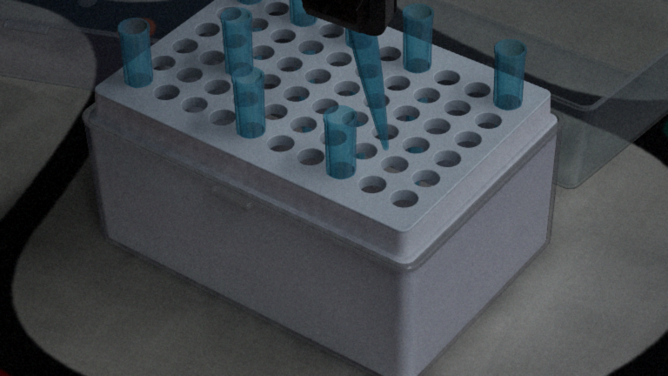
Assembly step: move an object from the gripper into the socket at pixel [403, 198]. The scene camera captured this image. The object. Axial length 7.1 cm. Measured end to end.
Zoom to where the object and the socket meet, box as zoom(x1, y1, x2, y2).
zoom(300, 40, 520, 260)
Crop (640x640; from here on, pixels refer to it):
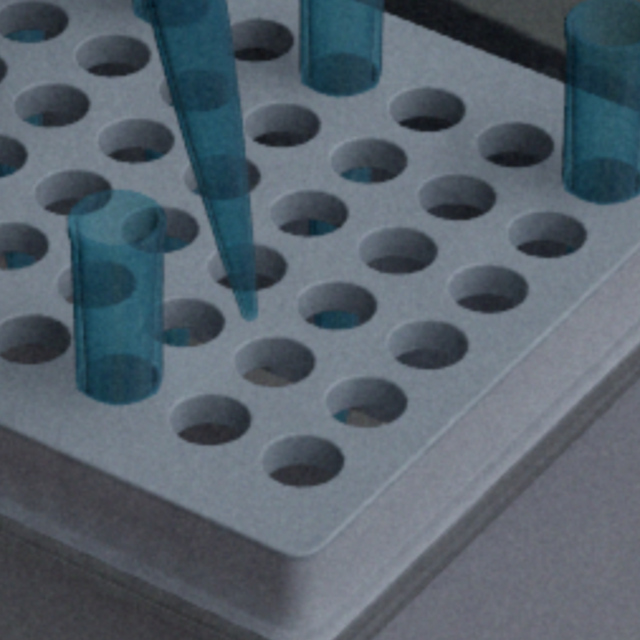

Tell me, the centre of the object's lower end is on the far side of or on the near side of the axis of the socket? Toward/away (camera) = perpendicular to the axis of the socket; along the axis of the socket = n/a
Far side

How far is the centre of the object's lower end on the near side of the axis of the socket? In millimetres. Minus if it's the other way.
-2.6

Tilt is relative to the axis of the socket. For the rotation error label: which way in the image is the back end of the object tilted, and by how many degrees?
Left, 7°

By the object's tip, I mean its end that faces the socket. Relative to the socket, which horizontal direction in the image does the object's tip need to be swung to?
Left

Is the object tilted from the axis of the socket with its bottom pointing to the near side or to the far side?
Far side

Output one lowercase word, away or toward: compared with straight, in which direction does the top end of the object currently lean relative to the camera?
toward
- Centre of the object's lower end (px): (249, 314)
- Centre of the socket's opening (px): (302, 459)
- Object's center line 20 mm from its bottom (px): (221, 172)
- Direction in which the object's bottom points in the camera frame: [0.15, 0.62, 0.77]

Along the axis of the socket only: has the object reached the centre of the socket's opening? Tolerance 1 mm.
No
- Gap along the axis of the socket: 15.1 mm
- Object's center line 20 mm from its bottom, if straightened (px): (250, 139)
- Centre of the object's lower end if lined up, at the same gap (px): (303, 333)
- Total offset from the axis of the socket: 5.6 mm
